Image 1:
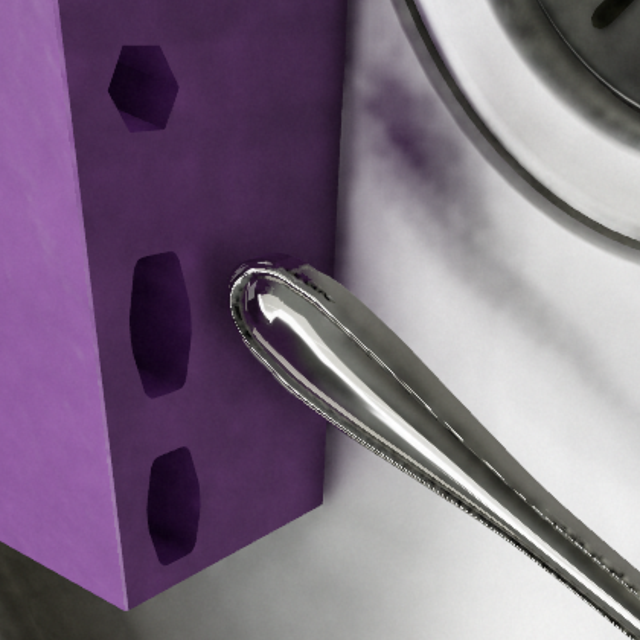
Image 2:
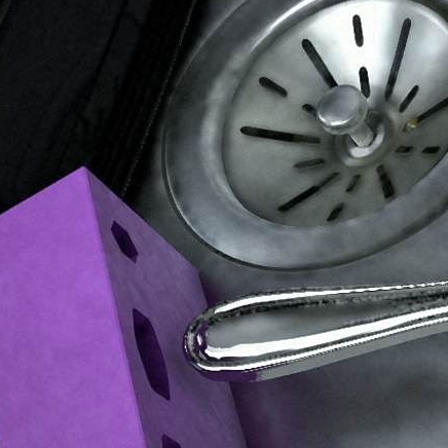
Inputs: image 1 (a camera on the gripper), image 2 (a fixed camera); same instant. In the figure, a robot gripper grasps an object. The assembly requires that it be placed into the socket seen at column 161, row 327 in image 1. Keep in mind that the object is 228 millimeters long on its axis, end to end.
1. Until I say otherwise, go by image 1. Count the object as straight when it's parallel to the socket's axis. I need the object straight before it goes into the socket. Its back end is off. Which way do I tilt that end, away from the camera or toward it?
Toward the camera.

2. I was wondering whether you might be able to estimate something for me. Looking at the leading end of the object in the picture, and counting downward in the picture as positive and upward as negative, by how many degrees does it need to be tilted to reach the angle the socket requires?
+14°

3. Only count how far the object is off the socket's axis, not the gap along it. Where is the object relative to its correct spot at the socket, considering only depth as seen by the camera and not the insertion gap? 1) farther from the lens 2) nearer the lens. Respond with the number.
1

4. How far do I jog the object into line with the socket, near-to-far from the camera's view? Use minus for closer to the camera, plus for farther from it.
-8 mm

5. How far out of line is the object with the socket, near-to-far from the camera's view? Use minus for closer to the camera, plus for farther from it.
+8 mm

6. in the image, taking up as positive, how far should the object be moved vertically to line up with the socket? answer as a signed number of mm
-12 mm

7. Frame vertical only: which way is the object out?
Toward the top

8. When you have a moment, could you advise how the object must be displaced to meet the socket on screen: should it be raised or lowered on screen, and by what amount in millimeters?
Lowered, 12 mm
